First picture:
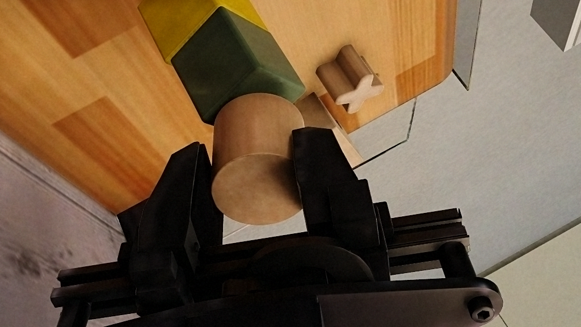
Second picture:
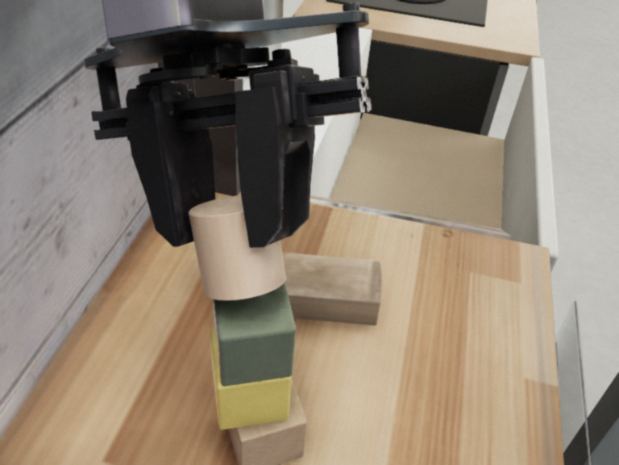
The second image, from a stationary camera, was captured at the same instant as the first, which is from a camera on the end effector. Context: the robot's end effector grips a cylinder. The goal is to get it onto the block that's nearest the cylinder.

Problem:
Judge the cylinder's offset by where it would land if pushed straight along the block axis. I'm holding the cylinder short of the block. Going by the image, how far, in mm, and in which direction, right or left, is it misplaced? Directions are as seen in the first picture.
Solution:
2.9 mm, left

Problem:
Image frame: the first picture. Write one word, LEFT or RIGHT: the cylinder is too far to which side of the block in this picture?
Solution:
LEFT

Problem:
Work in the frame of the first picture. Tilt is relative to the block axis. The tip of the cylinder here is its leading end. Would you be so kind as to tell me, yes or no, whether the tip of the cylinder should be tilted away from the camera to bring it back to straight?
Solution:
No

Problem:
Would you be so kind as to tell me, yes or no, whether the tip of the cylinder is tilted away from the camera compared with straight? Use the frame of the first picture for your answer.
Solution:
Yes

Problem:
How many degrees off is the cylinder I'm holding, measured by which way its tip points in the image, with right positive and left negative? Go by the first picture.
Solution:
17°
